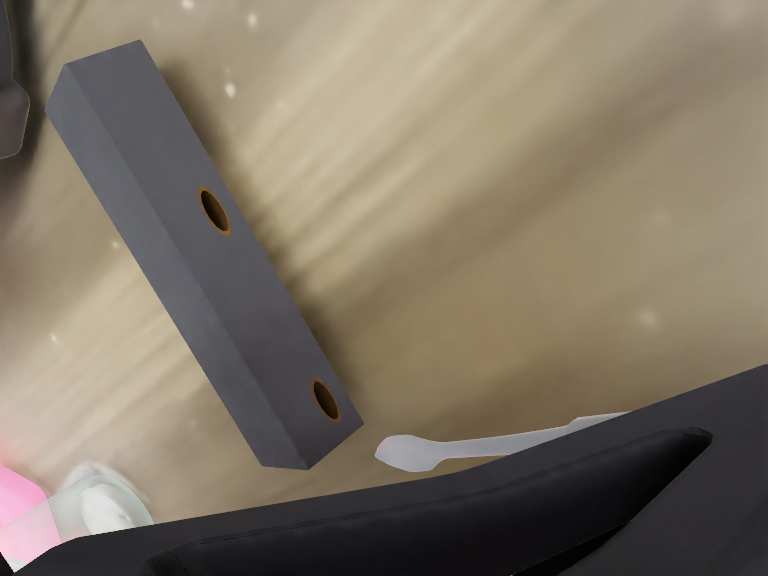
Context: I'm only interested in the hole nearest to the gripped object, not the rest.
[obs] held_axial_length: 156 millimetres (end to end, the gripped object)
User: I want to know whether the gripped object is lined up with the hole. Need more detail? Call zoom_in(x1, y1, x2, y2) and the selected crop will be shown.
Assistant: zoom_in(290, 326, 540, 576)
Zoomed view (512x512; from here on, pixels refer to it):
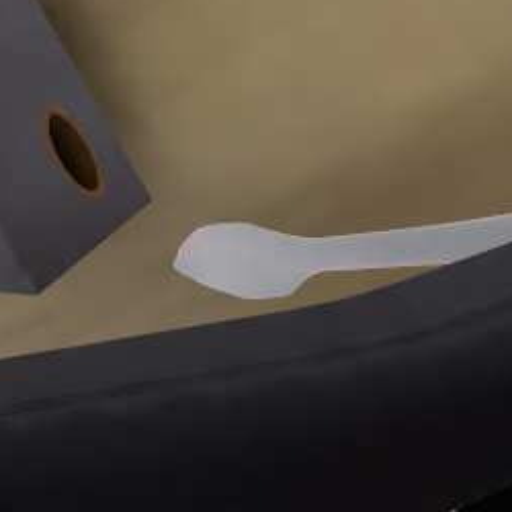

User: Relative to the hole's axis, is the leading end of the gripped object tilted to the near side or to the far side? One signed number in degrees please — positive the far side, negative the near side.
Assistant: 1

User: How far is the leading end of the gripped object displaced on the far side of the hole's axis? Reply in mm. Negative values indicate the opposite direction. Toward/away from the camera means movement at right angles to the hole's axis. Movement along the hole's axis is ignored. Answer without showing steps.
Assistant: -2.2

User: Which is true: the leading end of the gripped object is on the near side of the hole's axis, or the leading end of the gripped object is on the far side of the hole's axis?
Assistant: near side

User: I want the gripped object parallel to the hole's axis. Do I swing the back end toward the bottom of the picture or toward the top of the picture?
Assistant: down

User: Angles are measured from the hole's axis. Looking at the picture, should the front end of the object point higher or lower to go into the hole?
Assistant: higher
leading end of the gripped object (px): (175, 266)
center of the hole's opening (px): (73, 152)
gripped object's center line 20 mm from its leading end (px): (308, 254)
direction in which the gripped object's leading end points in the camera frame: [-0.53, 0.24, 0.81]
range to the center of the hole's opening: 15.6 cm
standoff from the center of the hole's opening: 22.9 mm
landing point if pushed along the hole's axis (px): (55, 261)
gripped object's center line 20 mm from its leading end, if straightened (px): (311, 272)
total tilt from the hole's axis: 4°
